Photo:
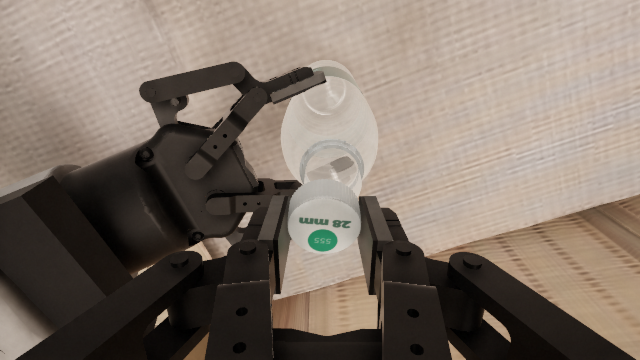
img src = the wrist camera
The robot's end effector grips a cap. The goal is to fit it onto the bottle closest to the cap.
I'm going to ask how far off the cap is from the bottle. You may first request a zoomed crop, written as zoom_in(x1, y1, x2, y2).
zoom_in(260, 120, 410, 270)
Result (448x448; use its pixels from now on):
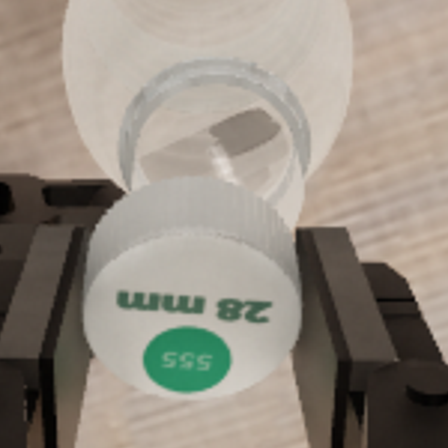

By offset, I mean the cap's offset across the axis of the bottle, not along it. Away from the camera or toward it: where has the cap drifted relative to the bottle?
Away from it

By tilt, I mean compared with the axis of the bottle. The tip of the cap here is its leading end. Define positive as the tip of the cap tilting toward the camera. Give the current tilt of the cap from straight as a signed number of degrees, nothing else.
7

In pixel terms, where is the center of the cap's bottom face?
(191, 263)

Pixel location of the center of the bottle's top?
(217, 194)

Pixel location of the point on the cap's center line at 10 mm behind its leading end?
(192, 307)

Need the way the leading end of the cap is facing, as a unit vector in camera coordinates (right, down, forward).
[0.00, -0.53, 0.85]

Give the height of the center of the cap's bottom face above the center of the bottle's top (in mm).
7.4 mm

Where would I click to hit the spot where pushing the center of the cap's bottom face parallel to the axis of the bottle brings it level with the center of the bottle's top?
(191, 239)

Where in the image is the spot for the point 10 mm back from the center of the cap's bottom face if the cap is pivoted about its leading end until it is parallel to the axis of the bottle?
(192, 300)
